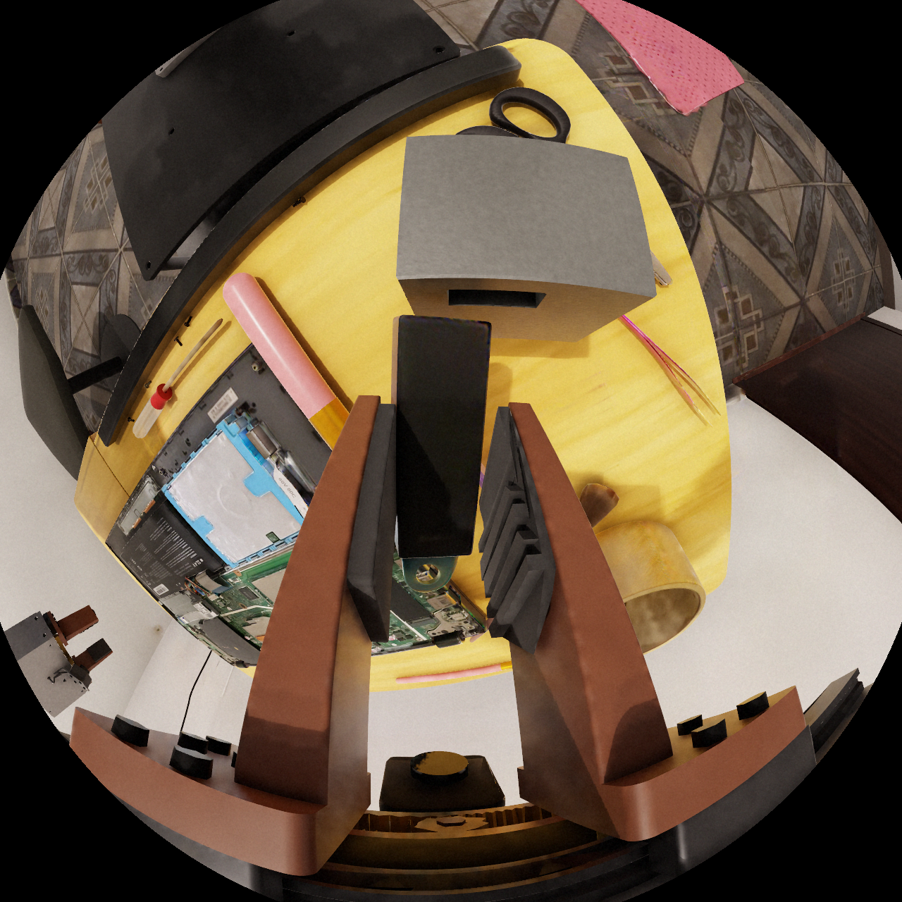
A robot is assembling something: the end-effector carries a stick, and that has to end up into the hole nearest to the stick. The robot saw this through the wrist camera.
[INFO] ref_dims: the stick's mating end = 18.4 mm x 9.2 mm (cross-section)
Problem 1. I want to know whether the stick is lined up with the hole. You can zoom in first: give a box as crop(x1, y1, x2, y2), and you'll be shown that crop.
crop(150, 240, 640, 730)
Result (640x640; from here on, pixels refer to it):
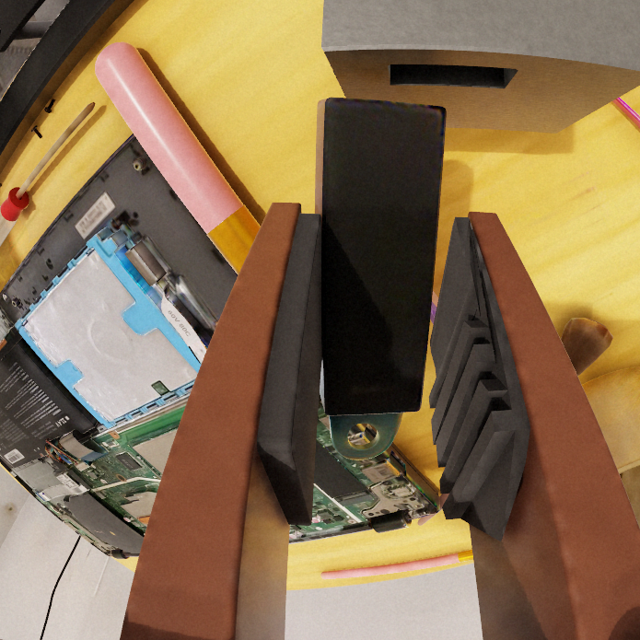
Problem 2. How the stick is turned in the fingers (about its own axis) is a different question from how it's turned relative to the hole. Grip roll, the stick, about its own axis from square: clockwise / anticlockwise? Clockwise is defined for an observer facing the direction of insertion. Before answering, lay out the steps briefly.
Across its leading end, its midline runs from (321, 97) to (436, 105)
Square in the fingers, that would run from (321, 98) to (440, 105)
So it's rolled about 13° clockwise
Answer: clockwise
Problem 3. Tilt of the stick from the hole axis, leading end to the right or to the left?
right
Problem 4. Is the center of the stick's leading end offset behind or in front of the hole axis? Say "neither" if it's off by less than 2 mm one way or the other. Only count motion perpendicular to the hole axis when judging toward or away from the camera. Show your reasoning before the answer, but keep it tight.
Leading end at (381, 100), hole at (451, 76)
Gap along the axis ≈ 4.3 mm
Pushed straight in, it lands at (381, 74)
Its miss has a component of 1.8 px toward the viewer
Scale that way ≈ 2.15 px/mm
Offset = 1.8 / 2.15 = 0.8 mm
Answer: neither
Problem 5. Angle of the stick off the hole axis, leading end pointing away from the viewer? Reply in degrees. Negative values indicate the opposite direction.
-14
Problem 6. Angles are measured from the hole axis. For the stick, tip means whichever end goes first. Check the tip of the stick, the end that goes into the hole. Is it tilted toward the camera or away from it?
Toward the camera
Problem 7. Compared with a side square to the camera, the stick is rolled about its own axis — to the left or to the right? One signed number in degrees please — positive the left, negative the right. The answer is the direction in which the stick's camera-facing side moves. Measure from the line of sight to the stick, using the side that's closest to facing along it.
-15
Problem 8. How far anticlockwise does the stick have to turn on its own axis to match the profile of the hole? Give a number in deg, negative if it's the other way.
19
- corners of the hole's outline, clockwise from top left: (387, 64), (519, 69), (504, 88), (390, 85)
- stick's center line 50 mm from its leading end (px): (365, 385)
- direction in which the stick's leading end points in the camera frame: [0.07, -0.93, -0.35]
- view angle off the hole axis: 70°
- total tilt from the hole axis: 14°
